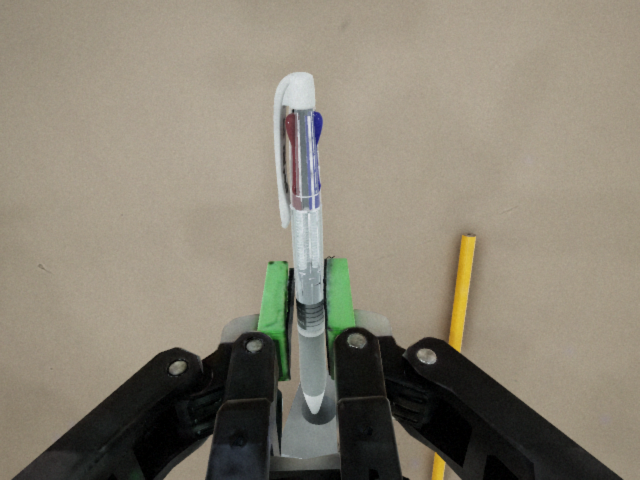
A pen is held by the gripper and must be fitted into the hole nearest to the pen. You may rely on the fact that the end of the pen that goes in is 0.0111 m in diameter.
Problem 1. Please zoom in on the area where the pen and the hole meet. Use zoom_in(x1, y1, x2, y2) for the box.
zoom_in(250, 350, 350, 450)
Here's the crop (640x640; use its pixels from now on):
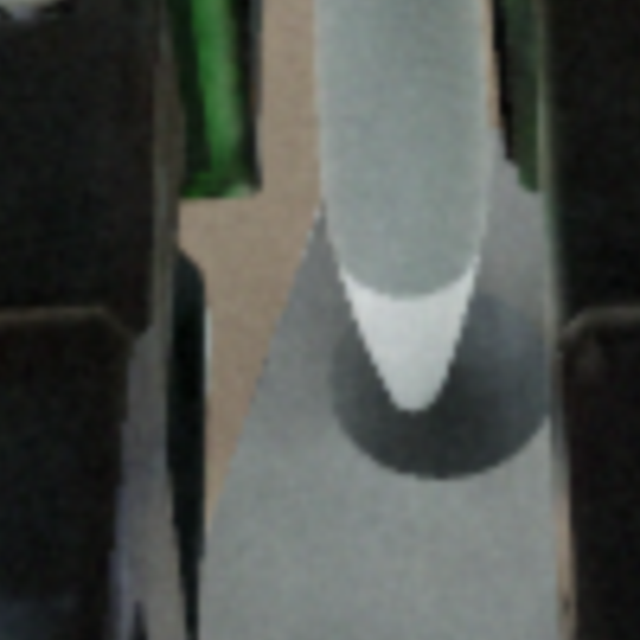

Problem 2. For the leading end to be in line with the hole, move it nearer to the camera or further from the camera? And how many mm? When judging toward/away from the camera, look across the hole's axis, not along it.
Further, 1.7 mm

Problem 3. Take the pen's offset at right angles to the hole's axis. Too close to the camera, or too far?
Too close.

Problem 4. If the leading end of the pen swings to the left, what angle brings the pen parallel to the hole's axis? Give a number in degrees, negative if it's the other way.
+1

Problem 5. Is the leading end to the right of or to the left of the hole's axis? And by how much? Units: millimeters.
Left, 1.9 mm

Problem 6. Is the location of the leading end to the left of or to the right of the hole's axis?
Left

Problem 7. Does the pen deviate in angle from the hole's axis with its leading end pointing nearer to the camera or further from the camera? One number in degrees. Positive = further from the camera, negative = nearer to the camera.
0

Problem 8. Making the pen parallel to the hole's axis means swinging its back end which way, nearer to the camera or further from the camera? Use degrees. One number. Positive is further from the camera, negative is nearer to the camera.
0
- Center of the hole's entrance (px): x=441, y=378
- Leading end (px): x=413, y=391
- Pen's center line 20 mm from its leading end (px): x=405, y=197
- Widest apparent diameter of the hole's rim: 225 px
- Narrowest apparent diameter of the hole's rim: 193 px
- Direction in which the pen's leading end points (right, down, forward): [0.02, 0.85, 0.52]
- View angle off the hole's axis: 37°
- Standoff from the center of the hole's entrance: 1.0 mm
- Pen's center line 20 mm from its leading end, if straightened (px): x=410, y=198
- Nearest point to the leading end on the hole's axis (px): x=441, y=369
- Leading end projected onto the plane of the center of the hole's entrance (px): x=414, y=400
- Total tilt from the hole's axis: 1°
